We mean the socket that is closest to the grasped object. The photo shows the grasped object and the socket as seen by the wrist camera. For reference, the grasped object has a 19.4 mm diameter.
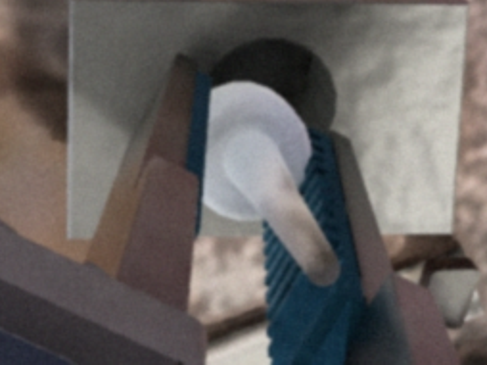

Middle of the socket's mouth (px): (269, 104)
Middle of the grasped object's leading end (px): (239, 141)
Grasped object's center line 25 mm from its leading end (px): (259, 172)
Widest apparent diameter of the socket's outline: 137 px
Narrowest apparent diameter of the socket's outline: 128 px
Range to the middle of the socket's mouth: 17.1 cm
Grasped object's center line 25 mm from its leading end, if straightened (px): (253, 211)
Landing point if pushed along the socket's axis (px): (238, 135)
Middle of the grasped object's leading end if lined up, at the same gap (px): (270, 109)
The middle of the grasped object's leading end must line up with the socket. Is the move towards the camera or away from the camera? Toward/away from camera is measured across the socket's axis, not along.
Towards
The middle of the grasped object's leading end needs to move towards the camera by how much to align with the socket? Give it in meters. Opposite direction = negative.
+0.0039
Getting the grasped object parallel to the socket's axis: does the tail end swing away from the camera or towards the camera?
Away
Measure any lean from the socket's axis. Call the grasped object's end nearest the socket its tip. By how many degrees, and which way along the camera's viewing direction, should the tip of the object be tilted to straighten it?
12° toward the camera
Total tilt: 13°
